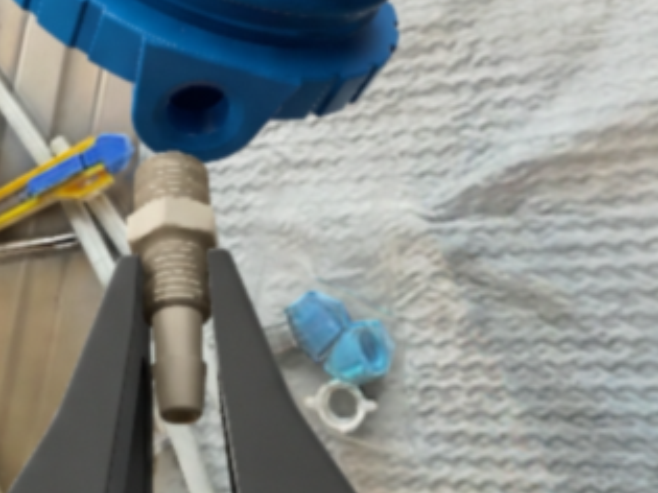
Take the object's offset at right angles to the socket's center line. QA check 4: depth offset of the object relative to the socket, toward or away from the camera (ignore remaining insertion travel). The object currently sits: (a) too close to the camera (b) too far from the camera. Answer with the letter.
a
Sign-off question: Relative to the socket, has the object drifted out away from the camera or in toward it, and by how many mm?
In toward the camera, 6 mm
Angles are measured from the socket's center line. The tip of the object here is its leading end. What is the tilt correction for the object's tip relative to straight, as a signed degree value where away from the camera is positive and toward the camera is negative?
+5.2°
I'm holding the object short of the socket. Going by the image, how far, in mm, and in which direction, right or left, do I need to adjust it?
6 mm, right
